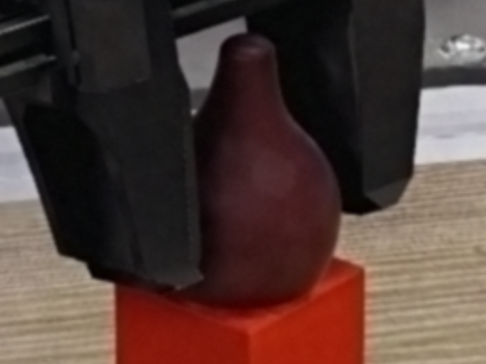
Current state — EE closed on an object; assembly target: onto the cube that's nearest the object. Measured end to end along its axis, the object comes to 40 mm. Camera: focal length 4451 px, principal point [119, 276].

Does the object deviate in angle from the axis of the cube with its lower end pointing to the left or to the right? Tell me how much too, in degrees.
Left, 3.4°

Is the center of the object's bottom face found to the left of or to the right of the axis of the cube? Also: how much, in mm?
Left, 1 mm

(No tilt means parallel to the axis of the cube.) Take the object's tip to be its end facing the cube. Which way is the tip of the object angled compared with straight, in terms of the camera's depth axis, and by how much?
Away from the camera, 3.9°

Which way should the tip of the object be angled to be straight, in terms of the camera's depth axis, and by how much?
Toward the camera, 3.9°
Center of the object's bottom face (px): [234, 264]
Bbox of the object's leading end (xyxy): [142, 219, 326, 311]
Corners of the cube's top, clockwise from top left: [107, 280], [226, 217], [367, 265], [250, 331]
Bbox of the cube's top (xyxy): [107, 217, 367, 331]
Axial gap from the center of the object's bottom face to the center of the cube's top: 2 mm
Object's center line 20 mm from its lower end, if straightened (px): [233, 148]
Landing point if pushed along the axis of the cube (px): [234, 273]
